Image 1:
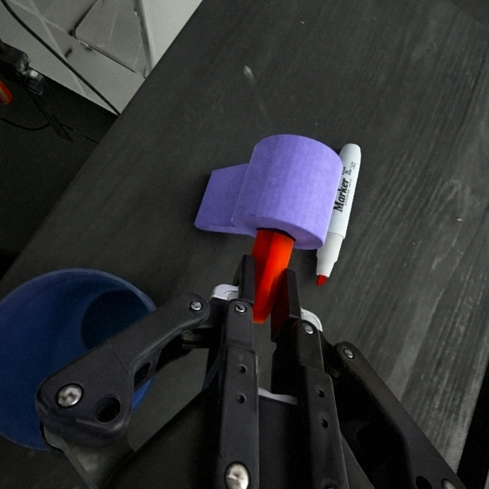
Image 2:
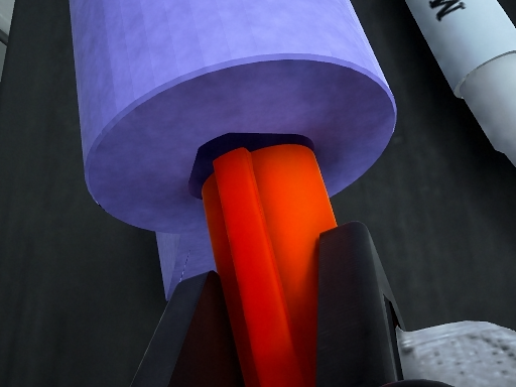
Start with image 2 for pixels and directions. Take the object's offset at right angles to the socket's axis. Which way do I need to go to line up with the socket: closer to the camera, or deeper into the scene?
Closer to the camera.

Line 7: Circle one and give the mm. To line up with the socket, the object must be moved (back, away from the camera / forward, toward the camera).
Forward, toward the camera, 1 mm

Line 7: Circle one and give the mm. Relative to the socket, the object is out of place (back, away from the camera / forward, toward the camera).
Back, away from the camera, 1 mm

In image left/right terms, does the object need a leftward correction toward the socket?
Yes

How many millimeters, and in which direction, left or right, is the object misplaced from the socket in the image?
1 mm, right

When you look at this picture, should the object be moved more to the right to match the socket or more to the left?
left

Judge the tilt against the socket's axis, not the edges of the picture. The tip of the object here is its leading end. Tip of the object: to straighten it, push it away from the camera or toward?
Toward

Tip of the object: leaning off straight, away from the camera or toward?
Away

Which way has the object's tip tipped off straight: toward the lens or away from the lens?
Away from the lens, by 1.6°.
